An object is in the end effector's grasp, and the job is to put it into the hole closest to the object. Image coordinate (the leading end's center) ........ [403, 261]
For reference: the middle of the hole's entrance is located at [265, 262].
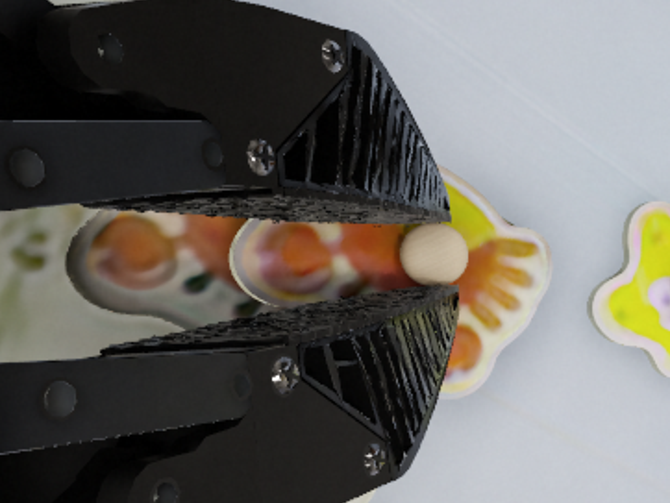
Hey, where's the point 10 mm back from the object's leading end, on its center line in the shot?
[421, 261]
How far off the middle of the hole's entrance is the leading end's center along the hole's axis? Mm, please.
Unclear from nearly end-on: probably 0 to 21 mm. A look from the side would settle it.
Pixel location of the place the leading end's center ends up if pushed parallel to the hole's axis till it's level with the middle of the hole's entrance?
[391, 261]
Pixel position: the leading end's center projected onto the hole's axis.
[272, 262]
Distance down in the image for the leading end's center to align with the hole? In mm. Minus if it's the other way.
+0.4
